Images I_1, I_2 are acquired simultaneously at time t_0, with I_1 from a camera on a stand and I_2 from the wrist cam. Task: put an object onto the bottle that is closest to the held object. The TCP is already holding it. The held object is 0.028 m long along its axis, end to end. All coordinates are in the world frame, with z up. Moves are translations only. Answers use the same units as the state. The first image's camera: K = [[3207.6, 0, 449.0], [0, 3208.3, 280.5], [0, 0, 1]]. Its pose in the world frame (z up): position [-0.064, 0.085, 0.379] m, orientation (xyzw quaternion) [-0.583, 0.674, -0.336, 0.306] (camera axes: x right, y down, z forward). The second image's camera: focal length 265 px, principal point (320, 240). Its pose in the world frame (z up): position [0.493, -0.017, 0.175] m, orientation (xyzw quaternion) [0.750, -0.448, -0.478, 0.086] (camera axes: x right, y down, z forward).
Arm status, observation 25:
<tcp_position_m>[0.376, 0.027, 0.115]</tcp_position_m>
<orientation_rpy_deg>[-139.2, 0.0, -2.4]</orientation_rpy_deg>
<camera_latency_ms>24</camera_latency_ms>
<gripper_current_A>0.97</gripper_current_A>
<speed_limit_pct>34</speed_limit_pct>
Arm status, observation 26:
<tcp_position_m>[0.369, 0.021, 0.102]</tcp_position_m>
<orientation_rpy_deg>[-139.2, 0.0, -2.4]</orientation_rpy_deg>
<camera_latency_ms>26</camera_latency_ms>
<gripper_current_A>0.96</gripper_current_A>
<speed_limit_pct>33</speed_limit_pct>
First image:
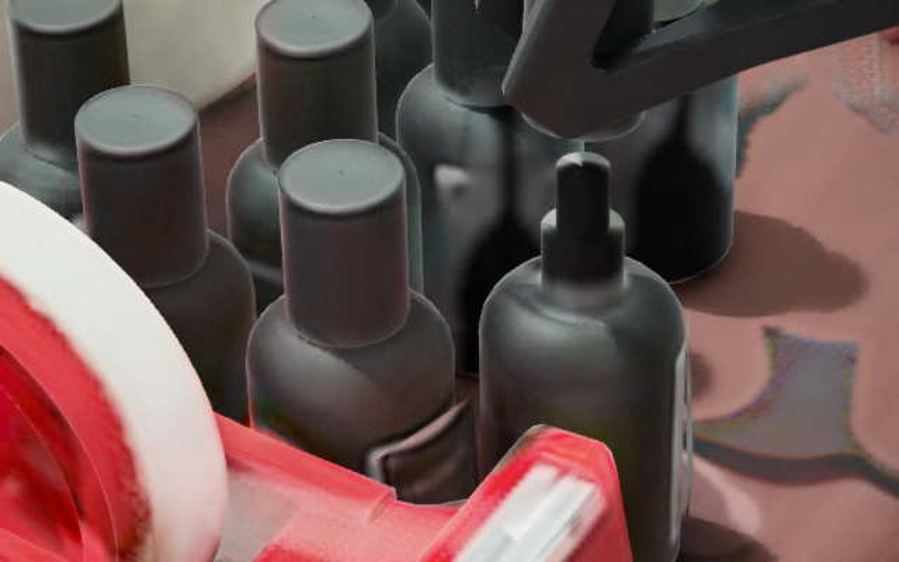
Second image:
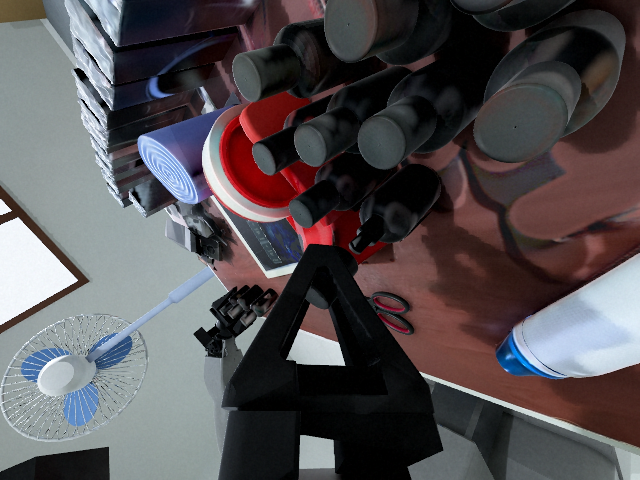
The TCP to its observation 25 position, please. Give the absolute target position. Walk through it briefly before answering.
Now at [0.369, 0.021, 0.102]
Move by [0.007, 0.006, 0.013]
x: 0.369 + 0.007 = 0.376
y: 0.021 + 0.006 = 0.027
z: 0.102 + 0.013 = 0.115
=> [0.376, 0.027, 0.115]
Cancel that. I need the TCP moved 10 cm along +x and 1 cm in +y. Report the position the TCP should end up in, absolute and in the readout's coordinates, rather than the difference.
[0.469, 0.031, 0.102]
